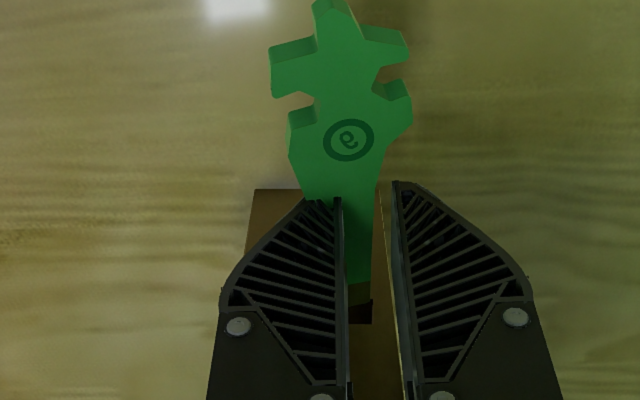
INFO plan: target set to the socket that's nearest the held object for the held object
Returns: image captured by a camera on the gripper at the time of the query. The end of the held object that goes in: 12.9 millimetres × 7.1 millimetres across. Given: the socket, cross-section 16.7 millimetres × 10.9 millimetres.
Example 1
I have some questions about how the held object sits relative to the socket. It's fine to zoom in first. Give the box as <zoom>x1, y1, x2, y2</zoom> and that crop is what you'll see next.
<zoom>240, 140, 490, 390</zoom>
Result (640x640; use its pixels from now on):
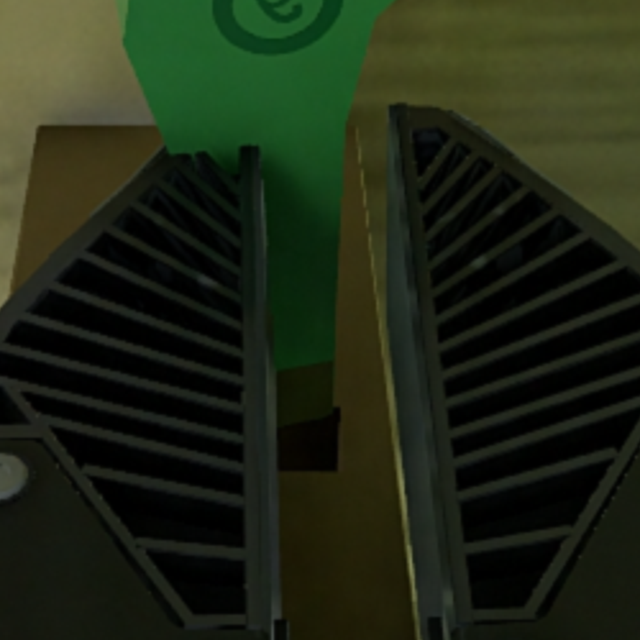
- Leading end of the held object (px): (262, 408)
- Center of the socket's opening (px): (263, 438)
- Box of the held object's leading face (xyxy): [199, 377, 325, 440]
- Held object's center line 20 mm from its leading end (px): (260, 267)
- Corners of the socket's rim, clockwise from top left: (185, 405), (340, 406), (345, 472), (183, 471)
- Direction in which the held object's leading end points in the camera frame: [0.03, 0.77, 0.64]
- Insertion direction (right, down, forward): [0.00, 0.86, 0.51]
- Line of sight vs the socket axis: 51 degrees
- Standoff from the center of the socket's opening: 4 mm
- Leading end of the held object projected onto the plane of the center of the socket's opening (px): (261, 442)
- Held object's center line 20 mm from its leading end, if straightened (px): (264, 246)
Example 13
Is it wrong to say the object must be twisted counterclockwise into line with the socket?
Yes
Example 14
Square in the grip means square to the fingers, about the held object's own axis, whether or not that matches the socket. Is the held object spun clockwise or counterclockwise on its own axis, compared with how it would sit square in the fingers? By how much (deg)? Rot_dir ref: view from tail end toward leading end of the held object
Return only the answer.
8 degrees counterclockwise
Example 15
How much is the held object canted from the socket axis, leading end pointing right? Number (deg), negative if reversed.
1
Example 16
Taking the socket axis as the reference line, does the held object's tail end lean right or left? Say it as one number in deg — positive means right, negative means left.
-1
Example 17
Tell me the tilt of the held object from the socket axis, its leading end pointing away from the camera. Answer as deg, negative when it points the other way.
10
